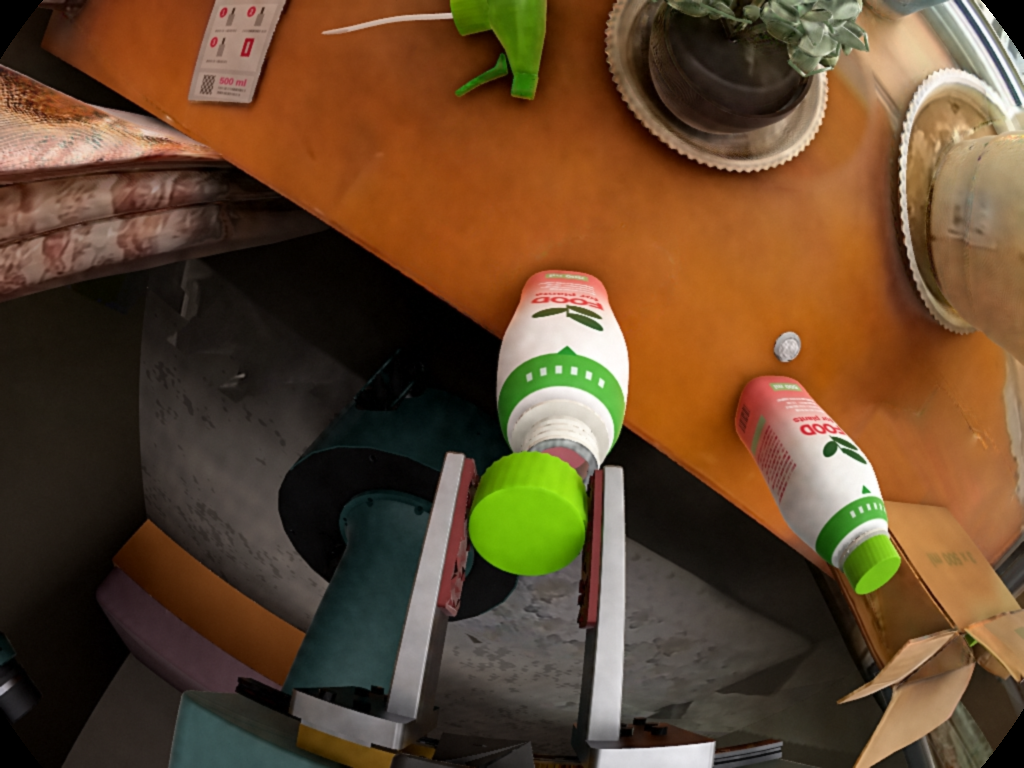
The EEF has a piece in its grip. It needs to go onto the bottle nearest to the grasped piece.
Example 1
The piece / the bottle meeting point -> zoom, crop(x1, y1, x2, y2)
crop(440, 340, 690, 590)
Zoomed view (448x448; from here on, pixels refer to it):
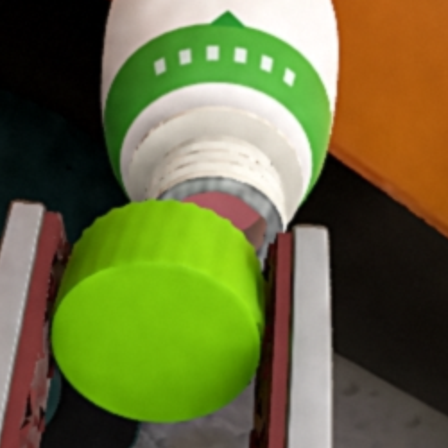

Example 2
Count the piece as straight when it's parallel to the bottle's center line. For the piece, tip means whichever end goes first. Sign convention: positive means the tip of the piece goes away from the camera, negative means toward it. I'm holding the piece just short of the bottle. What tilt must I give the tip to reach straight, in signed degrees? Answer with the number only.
-7.7

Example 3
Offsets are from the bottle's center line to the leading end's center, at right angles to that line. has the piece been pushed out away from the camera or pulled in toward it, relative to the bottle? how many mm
pulled in toward the camera, 2 mm

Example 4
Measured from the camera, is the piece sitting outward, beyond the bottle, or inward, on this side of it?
Inward

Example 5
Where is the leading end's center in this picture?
(164, 285)

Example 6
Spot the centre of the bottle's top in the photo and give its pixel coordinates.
(213, 234)

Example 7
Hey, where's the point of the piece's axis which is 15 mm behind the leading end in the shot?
(155, 344)

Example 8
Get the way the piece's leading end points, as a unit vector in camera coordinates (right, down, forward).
[0.13, -0.32, 0.94]

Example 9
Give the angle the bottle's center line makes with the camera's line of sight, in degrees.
38.3°

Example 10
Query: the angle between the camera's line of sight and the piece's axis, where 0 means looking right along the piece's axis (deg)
34.8°

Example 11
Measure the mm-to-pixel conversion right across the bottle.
5.6

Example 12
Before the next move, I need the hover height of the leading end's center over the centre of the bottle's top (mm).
17 mm

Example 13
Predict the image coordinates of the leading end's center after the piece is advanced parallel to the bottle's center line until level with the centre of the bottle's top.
(172, 221)
